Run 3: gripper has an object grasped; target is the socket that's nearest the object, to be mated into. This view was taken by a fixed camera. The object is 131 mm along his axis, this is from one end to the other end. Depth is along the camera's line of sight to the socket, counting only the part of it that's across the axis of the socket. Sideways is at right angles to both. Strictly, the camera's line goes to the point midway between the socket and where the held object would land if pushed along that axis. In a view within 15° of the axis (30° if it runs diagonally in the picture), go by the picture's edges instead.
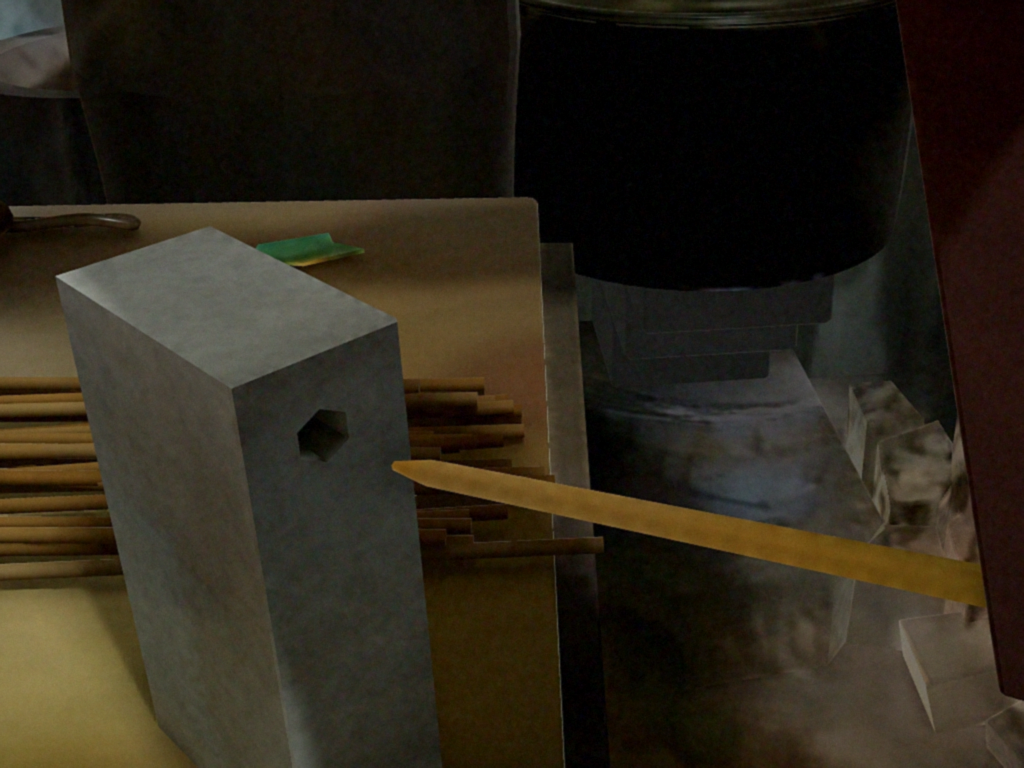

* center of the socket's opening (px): [323, 435]
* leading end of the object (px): [395, 465]
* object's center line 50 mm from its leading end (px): [648, 517]
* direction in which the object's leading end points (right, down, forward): [-0.64, -0.07, 0.77]
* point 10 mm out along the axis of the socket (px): [363, 460]
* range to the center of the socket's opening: 20.4 cm
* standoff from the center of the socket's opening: 14.8 mm
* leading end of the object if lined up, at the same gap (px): [383, 473]
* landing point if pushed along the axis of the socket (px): [335, 429]
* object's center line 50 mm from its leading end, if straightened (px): [653, 624]
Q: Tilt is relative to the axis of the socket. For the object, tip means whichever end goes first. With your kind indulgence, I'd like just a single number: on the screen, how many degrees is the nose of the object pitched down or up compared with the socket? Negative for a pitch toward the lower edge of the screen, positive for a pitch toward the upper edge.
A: -11°
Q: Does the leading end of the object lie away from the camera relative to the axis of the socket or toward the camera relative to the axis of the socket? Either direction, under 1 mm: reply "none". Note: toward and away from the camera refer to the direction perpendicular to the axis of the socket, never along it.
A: away
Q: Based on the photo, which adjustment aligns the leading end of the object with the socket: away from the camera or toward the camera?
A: toward
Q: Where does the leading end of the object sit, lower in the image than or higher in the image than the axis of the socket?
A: higher
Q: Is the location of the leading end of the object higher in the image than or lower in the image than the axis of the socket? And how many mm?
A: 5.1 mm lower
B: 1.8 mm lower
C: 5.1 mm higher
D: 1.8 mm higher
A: D
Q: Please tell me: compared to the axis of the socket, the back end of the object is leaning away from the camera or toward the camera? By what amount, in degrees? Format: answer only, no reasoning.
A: toward, 11°
